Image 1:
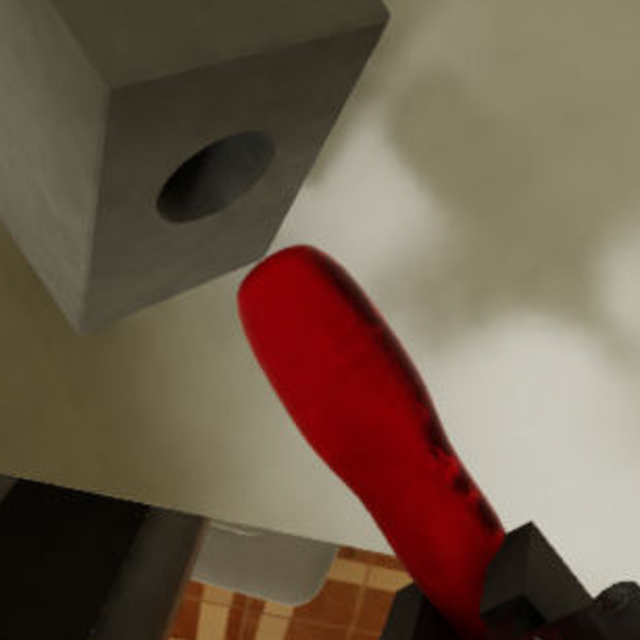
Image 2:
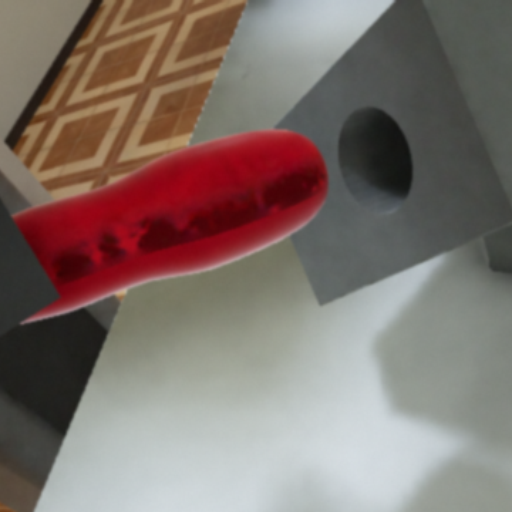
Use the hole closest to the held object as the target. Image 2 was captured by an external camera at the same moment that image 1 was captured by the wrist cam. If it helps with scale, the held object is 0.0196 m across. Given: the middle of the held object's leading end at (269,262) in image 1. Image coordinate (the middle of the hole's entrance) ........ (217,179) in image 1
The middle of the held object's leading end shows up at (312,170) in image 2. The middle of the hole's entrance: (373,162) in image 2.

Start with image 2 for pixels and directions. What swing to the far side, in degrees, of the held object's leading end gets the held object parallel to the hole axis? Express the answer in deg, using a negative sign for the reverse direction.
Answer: 1
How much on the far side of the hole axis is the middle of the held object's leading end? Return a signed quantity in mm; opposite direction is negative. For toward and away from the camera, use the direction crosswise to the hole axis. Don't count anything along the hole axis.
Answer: -1.8
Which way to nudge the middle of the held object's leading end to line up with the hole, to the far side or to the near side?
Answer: far side
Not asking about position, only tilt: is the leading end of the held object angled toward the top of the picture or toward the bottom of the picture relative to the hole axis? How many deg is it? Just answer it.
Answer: 1° up
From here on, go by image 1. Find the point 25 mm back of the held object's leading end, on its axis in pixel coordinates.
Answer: (363,406)
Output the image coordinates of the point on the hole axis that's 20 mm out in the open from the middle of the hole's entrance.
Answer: (291,292)
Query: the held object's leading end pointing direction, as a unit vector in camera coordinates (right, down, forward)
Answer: [-0.55, -0.84, -0.05]
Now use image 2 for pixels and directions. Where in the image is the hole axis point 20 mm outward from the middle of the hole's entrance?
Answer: (288,190)
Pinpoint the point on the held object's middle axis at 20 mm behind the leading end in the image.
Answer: (216,203)
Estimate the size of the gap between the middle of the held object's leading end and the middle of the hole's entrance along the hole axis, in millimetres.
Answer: 15.2
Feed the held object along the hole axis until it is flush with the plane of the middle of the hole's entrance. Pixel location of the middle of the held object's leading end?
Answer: (376,149)
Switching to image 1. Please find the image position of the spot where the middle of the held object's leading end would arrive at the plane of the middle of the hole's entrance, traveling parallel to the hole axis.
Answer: (211,173)
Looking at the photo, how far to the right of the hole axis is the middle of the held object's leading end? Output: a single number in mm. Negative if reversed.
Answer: -0.3
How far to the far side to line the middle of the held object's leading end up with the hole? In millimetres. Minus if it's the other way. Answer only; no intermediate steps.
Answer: 2.7
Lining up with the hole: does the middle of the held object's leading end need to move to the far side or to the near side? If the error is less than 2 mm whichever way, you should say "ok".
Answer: far side
